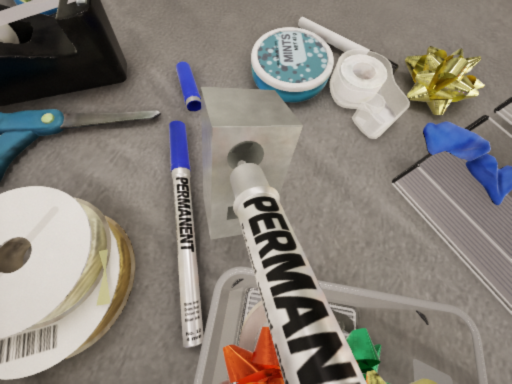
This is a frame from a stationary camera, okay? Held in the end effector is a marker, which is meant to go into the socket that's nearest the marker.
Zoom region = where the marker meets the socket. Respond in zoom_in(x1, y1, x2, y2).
zoom_in(170, 130, 310, 270)
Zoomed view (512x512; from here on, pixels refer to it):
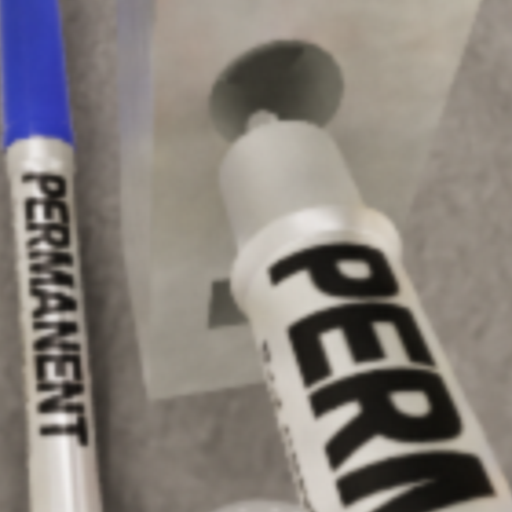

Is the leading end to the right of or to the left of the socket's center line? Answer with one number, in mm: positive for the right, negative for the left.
-2

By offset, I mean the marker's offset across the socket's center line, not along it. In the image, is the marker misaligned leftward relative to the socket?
Yes

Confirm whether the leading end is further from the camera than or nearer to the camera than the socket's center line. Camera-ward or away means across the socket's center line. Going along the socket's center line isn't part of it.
Nearer

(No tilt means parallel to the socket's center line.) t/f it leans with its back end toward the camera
true

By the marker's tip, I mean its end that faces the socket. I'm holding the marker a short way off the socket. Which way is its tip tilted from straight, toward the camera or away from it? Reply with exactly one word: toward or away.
away
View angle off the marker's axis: 38°
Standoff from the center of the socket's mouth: 3 mm
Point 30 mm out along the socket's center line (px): (372, 334)
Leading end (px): (260, 117)
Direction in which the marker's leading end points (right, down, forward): [-0.27, -0.68, 0.69]
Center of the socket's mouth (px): (277, 99)
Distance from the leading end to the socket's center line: 3 mm
